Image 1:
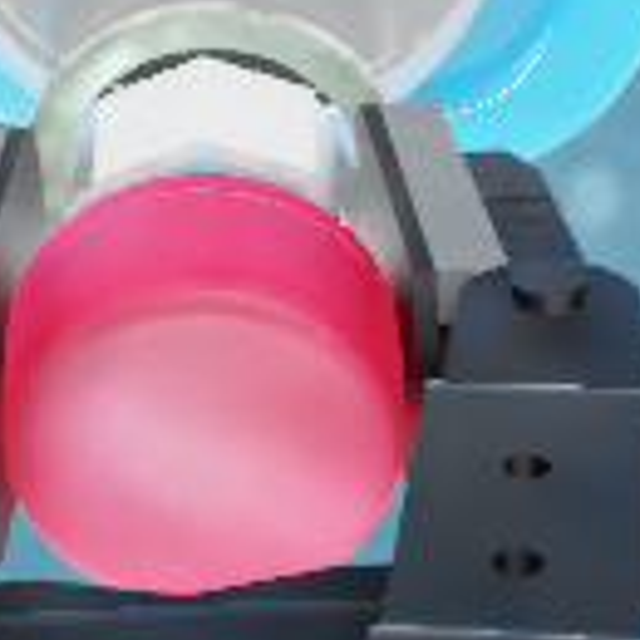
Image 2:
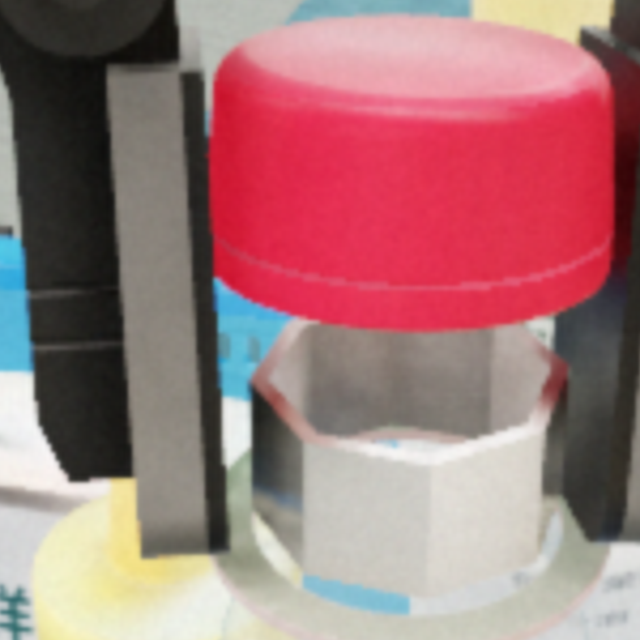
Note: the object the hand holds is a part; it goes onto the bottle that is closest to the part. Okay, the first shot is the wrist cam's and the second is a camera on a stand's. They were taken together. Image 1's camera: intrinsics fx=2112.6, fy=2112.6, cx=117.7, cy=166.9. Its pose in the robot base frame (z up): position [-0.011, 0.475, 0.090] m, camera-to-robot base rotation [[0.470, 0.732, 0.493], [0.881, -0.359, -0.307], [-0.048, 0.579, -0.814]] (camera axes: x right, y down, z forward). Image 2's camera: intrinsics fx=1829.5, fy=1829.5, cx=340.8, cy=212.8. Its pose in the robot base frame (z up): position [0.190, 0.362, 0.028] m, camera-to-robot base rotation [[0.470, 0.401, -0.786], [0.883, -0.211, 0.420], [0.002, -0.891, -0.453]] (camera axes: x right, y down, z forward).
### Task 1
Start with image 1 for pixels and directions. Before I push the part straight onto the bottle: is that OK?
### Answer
No. Swing the part's rear end 8 deg away from the camera, pivoting on its leading end. Then slide it straight on.
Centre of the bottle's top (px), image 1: (210, 265)
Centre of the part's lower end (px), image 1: (202, 343)
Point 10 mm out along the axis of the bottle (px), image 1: (209, 344)
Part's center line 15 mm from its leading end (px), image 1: (203, 453)
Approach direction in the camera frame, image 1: [0.05, -0.58, 0.81]
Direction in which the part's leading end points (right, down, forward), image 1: [0.03, -0.46, 0.89]
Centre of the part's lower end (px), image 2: (406, 257)
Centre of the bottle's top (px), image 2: (411, 372)
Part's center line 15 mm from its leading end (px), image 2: (412, 65)
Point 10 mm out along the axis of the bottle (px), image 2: (413, 261)
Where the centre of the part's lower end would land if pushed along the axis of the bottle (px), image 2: (404, 371)
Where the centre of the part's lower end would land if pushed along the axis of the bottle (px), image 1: (204, 263)

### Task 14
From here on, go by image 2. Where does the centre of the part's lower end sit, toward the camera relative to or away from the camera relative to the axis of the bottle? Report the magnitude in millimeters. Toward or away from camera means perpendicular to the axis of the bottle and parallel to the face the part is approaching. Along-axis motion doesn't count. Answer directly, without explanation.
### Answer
Away, 0.2 mm
